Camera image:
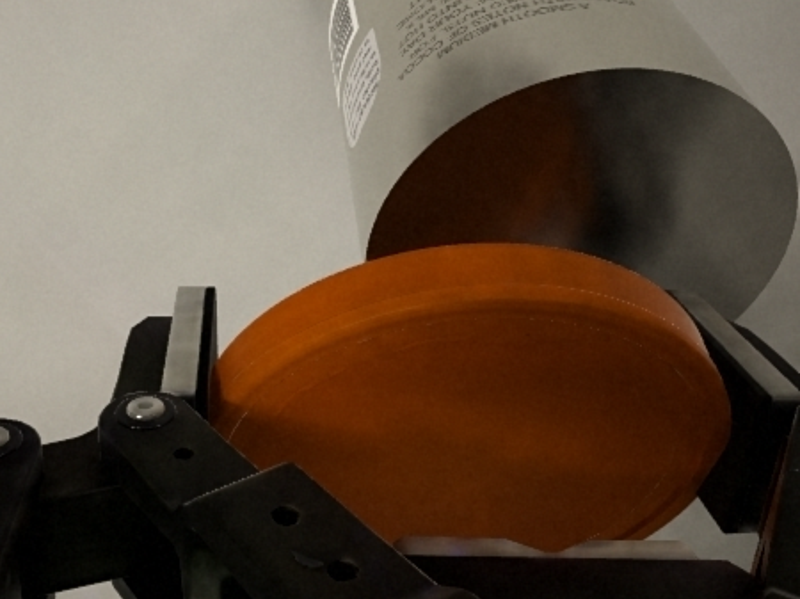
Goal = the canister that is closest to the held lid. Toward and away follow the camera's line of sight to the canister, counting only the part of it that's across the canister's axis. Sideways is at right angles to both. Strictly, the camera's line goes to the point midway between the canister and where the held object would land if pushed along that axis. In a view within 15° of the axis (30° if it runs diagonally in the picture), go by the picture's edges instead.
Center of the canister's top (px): [573, 257]
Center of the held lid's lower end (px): [444, 423]
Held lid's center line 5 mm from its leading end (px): [449, 451]
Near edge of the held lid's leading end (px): [372, 259]
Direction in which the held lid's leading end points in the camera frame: [0.00, -0.72, 0.70]
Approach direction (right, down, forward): [0.01, -0.66, 0.75]
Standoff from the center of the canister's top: 31.8 mm
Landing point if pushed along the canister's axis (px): [416, 288]

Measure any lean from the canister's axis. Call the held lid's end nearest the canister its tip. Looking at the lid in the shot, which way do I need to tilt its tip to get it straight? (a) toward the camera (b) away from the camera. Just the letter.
b

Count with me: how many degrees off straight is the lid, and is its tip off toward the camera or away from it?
5 degrees, toward the camera.

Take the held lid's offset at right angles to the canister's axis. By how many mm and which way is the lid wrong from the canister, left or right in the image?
27.2 mm left

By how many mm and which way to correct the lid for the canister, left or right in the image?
27.2 mm right

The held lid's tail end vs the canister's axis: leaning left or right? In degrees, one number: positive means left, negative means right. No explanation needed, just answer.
1
